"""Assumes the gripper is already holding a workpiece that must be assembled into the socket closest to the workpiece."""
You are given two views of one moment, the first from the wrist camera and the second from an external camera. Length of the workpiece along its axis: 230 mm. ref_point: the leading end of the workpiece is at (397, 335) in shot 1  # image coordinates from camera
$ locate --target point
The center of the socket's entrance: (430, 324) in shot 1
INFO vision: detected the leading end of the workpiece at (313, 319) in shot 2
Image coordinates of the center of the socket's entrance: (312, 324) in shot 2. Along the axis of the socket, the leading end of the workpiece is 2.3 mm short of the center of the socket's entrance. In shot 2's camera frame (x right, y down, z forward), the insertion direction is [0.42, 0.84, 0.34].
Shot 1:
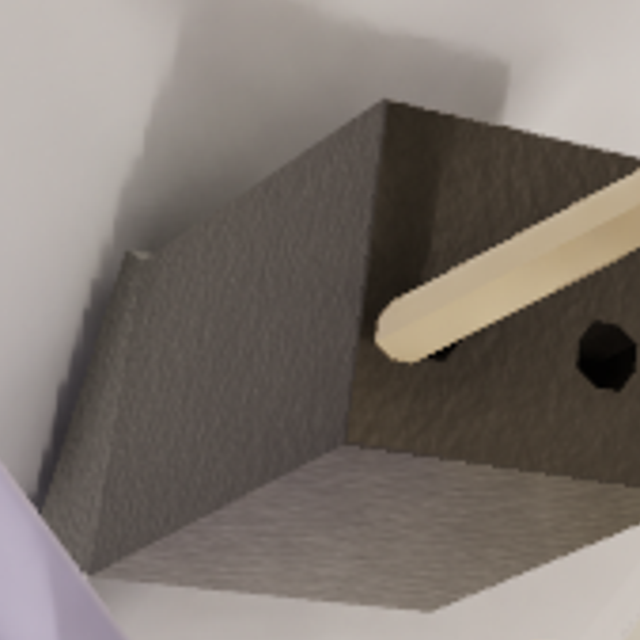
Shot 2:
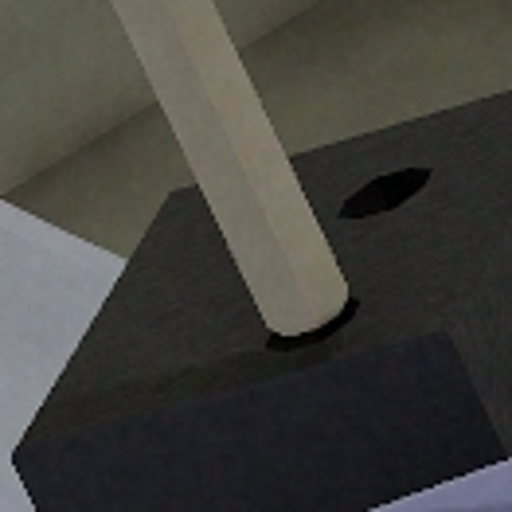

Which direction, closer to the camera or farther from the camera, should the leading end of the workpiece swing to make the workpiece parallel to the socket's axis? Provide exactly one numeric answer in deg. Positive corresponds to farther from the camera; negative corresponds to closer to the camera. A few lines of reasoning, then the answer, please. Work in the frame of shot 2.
If it were straight, the workpiece would be seen about 70° from end-on
It's seen about 74° from end-on
Its rear end leans 74 - 70 = 4° farther from the camera, so its leading end points closer to the camera
Final answer: 4
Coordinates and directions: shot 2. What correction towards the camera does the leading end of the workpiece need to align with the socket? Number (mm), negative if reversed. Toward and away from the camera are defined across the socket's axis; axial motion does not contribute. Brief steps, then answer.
Shot 2: leading end at (313, 319), socket at (312, 324)
Shot 1: leading end at (397, 335), socket at (430, 324)
Let g be the gap along the axis, d the offset away from shot 2's camera, and s the offset to the right in shot 2
s ≈ 0.2 mm
In shot 2 it looks 0.3 mm out along the axis: 0.94 g + 0.35 d = 0.3
In shot 1 it looks -3.2 mm out along the axis: 0.52 g + 0.84 d - 0.14 s = -3.2
Solving: g = 2.2 mm, d = -5.2 mm
Final answer: -5.2
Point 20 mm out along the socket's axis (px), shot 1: (532, 268)
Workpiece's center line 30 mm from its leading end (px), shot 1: (574, 242)
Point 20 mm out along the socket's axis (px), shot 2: (198, 87)
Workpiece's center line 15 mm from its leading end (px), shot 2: (225, 135)
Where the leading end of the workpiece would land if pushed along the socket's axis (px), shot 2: (326, 346)
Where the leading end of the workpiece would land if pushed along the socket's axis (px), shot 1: (386, 341)
